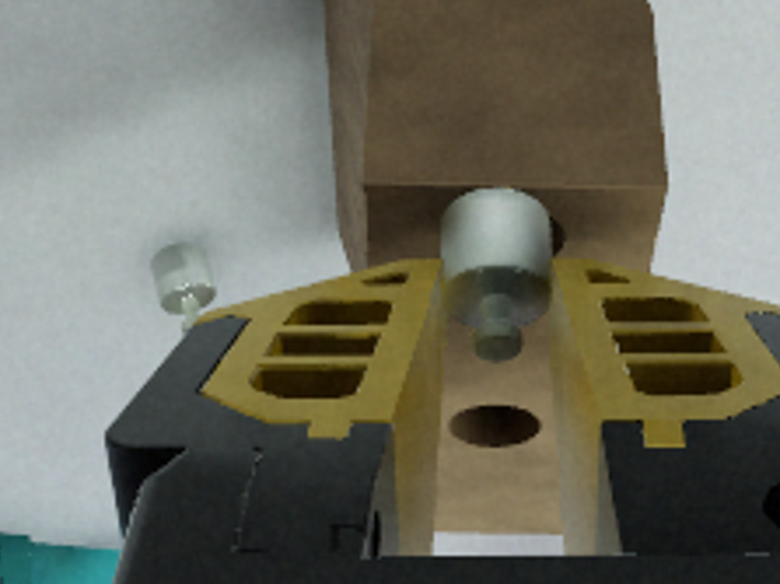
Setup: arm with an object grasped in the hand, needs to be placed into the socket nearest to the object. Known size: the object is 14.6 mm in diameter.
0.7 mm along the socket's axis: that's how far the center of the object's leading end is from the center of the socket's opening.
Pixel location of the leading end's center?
[495, 220]
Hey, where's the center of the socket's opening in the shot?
[509, 238]
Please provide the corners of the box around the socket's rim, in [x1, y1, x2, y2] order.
[453, 206, 565, 269]
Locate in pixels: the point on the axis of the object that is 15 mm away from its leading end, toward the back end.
[497, 312]
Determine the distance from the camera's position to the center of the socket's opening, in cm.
21.0 cm
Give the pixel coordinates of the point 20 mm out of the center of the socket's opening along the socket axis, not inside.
[510, 369]
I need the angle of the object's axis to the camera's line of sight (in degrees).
51
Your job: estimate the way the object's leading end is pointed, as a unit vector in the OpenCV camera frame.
[-0.02, -0.72, 0.69]
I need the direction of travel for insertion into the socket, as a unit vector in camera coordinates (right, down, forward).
[0.00, -0.78, 0.63]
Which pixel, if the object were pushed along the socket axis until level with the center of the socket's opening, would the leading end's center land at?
[495, 216]
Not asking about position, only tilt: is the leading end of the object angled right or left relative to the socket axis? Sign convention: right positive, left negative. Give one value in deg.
-1
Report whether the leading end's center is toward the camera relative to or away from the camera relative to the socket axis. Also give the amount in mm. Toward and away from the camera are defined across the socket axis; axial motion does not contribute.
5.5 mm toward
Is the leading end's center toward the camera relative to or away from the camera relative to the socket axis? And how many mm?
5.5 mm toward
